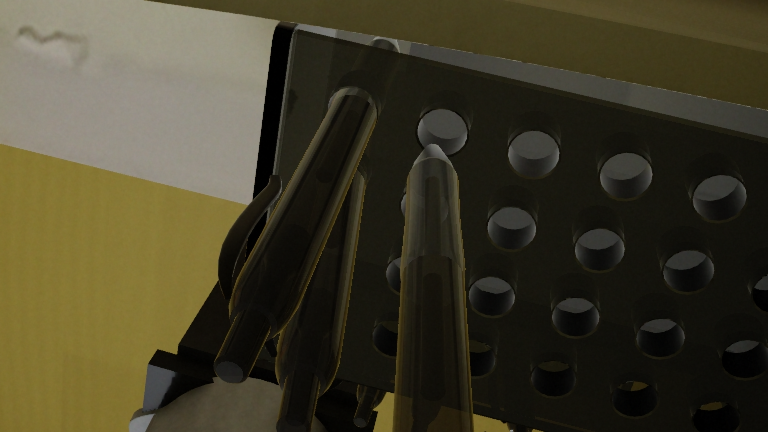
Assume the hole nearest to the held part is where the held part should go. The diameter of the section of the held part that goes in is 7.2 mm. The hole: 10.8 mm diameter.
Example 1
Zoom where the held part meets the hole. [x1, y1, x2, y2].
[350, 100, 480, 230]
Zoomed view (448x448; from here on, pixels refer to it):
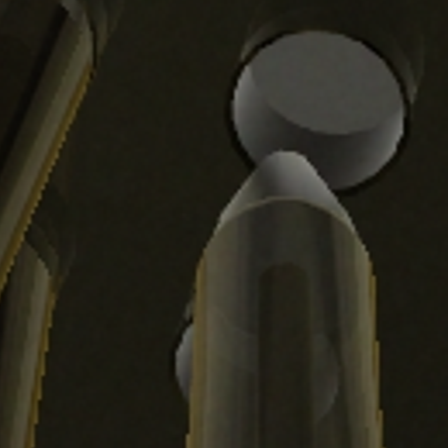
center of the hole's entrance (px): [318, 113]
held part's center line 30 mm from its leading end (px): [284, 387]
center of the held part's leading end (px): [284, 171]
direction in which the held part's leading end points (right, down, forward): [0.05, -0.46, 0.89]
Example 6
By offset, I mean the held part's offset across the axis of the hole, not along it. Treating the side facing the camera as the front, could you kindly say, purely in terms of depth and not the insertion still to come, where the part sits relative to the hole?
Behind it
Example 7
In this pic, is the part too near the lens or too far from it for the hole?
Too far
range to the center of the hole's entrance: 19.6 cm
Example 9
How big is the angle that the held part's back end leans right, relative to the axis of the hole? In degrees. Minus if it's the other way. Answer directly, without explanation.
6
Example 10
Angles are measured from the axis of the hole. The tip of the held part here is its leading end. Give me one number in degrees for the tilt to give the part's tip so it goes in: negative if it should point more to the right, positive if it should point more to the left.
-6°
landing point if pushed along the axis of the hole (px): [285, 167]
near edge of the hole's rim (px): [339, 35]
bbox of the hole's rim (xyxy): [233, 33, 403, 192]
